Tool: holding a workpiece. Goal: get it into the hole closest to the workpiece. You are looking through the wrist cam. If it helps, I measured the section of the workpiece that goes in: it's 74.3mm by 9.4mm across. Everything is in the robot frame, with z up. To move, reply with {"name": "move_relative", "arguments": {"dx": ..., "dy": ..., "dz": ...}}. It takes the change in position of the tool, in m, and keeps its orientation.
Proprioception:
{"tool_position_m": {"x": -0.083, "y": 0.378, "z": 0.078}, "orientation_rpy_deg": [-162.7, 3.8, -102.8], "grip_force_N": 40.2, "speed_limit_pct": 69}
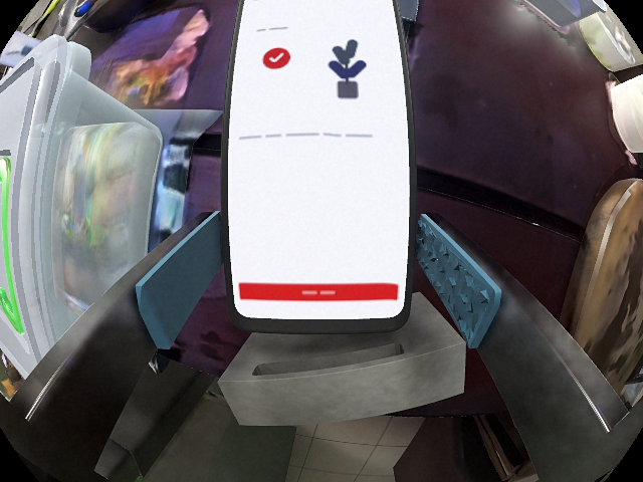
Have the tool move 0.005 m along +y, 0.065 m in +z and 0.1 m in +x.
{"name": "move_relative", "arguments": {"dx": 0.100, "dy": 0.005, "dz": 0.065}}
